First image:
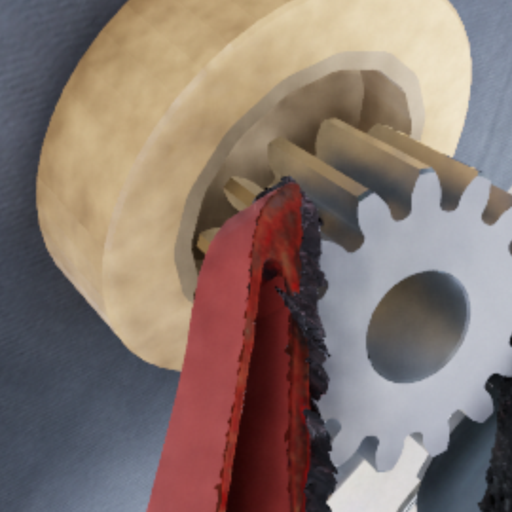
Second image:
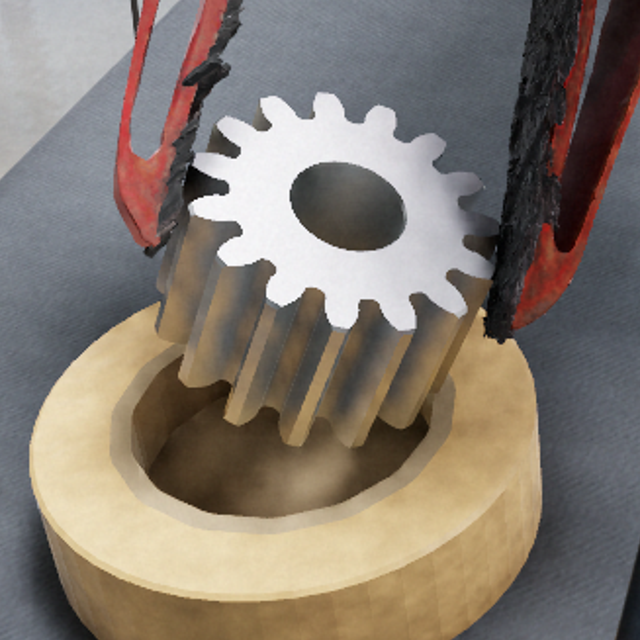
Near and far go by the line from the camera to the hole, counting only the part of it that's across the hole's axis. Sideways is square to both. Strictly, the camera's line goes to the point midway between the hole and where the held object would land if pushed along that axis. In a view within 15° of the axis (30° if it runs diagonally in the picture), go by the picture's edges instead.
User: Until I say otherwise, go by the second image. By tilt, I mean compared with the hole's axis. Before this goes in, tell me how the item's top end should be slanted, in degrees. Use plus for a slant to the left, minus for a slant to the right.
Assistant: +19°
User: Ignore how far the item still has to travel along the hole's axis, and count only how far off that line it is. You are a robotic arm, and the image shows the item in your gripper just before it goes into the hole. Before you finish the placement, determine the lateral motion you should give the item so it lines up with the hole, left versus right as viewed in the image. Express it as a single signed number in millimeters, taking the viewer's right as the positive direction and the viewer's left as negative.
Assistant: -4.9 mm
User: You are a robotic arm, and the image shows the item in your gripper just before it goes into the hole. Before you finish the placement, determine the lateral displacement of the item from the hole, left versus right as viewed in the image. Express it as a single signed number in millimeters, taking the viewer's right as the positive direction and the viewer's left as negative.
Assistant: +4.9 mm
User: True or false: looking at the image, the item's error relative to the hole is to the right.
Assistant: True
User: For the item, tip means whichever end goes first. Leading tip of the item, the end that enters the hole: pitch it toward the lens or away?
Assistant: Toward the lens
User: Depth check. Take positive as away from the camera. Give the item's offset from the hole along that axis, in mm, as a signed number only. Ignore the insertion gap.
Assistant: +3.5
